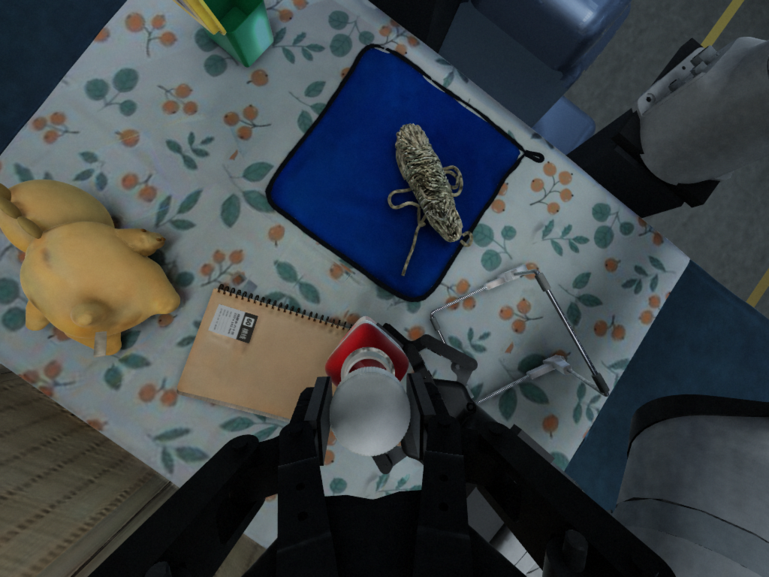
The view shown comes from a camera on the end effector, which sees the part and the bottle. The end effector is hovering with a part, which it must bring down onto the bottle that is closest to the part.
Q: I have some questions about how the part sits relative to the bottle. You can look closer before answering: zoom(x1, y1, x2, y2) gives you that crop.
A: zoom(320, 330, 460, 470)
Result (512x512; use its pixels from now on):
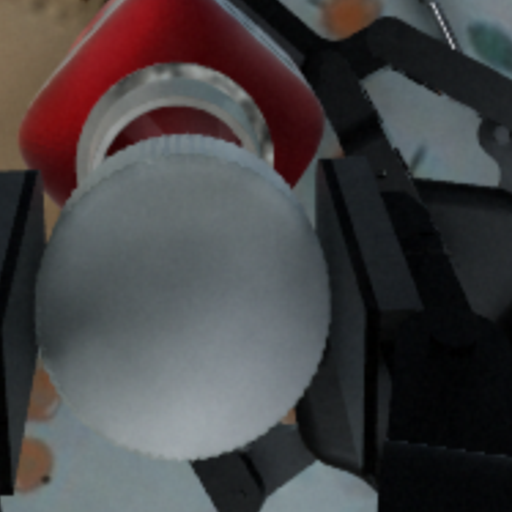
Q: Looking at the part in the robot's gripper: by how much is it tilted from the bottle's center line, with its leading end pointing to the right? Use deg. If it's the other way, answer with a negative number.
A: +1
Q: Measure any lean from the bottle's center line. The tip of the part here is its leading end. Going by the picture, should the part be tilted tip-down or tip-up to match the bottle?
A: tip-up
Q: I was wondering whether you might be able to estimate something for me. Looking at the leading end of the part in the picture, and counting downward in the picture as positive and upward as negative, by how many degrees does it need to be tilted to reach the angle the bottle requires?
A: -3°
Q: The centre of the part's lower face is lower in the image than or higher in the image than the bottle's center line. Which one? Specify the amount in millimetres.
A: 2 mm lower
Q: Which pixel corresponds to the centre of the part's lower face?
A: (182, 272)
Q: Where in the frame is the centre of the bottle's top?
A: (176, 183)
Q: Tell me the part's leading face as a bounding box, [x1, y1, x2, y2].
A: [44, 133, 318, 415]
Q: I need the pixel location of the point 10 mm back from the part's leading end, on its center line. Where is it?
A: (183, 292)
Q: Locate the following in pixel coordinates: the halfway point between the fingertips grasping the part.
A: (182, 242)
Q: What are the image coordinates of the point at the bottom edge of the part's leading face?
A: (182, 415)
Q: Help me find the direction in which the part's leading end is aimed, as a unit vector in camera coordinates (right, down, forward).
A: [-0.05, 0.10, 0.99]
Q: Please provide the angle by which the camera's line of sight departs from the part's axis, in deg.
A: 15
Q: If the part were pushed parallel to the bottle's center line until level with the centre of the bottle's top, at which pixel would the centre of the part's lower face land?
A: (177, 192)
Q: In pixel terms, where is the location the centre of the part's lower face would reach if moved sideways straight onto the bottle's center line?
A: (181, 261)
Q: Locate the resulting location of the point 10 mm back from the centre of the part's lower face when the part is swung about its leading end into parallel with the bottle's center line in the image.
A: (184, 296)
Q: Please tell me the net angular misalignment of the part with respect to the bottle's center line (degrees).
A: 3
